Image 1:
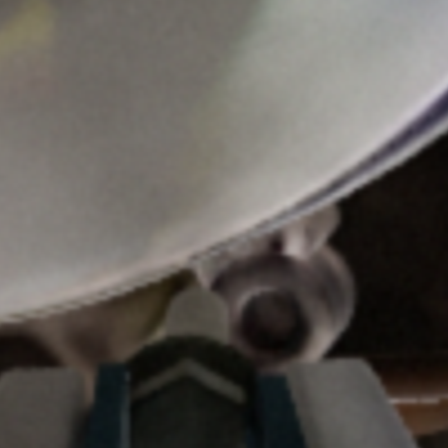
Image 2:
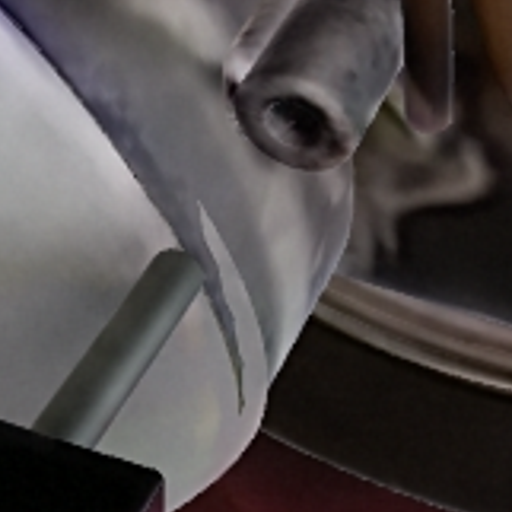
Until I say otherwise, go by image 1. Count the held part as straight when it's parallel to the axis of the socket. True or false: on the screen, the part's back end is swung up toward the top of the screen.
False
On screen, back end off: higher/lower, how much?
Lower, 4°
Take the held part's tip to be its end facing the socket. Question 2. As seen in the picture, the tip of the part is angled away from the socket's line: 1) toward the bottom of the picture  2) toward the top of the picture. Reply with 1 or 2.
2
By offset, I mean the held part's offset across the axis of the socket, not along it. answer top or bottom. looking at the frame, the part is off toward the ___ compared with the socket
top
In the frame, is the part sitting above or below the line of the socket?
Above
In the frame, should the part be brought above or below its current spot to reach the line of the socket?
Below
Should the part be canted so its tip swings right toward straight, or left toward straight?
Right
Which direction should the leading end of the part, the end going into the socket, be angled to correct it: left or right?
right
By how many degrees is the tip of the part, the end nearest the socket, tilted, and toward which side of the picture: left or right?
11° to the left
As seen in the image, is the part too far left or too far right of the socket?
Too far left
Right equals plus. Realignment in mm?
3.5 mm
